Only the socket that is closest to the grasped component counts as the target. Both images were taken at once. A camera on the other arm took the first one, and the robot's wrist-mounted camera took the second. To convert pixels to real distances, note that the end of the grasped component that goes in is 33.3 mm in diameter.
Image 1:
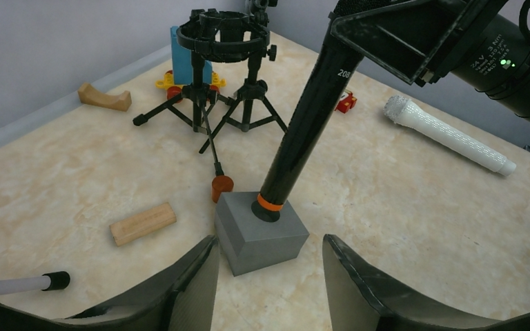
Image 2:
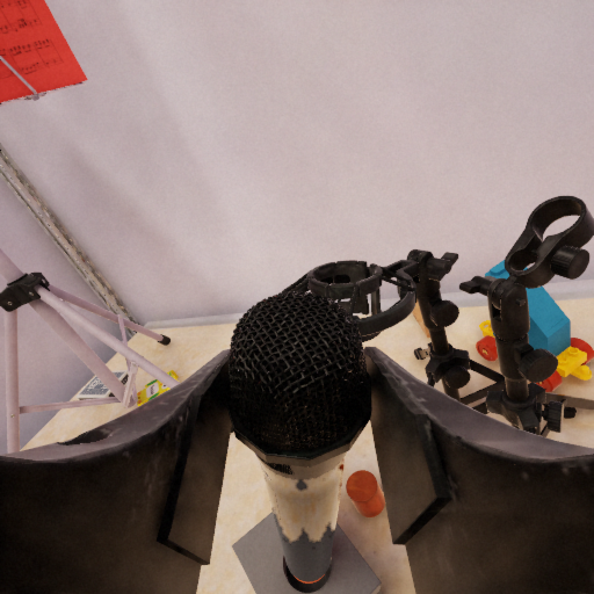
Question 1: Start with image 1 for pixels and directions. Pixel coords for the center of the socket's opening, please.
x=265, y=210

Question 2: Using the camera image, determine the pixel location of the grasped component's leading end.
x=269, y=202

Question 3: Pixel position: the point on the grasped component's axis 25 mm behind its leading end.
x=277, y=186

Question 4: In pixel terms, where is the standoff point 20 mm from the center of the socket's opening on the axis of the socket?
x=271, y=198

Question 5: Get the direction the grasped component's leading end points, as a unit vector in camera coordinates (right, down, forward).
[-0.36, 0.81, 0.47]

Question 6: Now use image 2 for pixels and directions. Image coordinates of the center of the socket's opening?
x=307, y=561

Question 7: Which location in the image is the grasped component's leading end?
x=308, y=557

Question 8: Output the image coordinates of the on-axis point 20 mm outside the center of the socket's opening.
x=305, y=554

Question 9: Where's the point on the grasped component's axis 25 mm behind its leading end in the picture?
x=307, y=546

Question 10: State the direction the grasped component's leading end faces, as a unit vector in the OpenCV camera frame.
[0.04, 0.75, 0.66]

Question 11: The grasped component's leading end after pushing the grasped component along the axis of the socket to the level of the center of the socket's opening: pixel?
x=309, y=561

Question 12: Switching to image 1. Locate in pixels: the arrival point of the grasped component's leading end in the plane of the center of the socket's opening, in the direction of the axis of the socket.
x=265, y=209

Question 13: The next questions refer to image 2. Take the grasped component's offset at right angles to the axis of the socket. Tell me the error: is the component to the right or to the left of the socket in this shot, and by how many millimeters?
To the right, 1.7 millimeters

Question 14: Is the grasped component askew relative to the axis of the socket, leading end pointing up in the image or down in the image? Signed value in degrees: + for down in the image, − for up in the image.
0.5

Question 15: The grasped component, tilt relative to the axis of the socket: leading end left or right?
left

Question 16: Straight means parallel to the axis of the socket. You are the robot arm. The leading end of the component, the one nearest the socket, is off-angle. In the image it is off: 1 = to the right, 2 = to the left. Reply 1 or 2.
2
